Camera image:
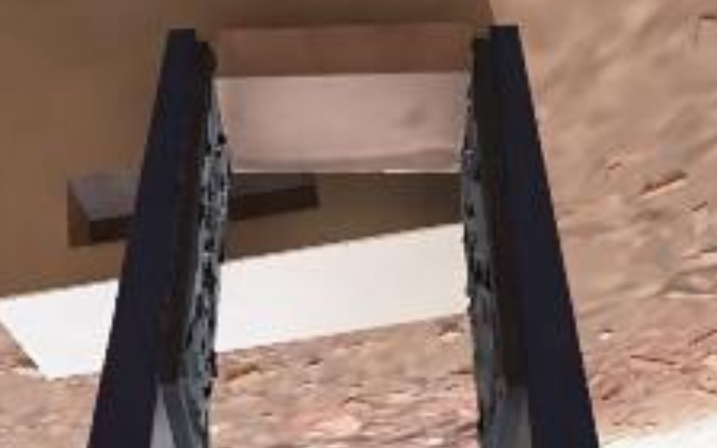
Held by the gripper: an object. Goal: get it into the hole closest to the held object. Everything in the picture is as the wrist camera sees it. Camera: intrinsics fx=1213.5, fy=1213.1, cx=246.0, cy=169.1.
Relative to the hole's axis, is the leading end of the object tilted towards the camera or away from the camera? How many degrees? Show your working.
If it were straight, the object would be seen about 31° from end-on
It's seen about 34° from end-on
Its back end leans 34 - 31 = 3° away from the camera, so its leading end points towards the camera
Answer: 3° towards
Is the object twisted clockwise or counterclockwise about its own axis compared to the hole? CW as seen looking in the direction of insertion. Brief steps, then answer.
Across its leading end, its midline runs from (233, 153) to (460, 149)
Matched to the hole, that would run from (233, 170) to (457, 132)
So it's rolled about 10° clockwise
Answer: Clockwise
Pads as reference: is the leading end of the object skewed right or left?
Right
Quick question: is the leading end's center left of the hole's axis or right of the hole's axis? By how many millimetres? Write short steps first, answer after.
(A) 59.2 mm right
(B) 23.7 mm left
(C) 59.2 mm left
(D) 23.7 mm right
Leading end at (345, 151), hole at (189, 192)
Gap along the axis ≈ 5.7 mm
Pushed straight in, it lands at (347, 170)
Its miss has a component of 158.5 px right
Scale that way ≈ 6.7 px/mm
Offset = 158.5 / 6.7 = 23.7 mm
Answer: D
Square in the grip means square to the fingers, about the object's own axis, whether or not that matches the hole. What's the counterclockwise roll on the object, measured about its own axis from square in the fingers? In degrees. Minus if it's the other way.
-2
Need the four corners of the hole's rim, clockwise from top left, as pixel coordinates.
(65, 178), (308, 137), (319, 207), (68, 249)
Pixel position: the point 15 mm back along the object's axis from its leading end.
(336, 90)
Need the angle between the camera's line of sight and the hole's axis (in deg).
30
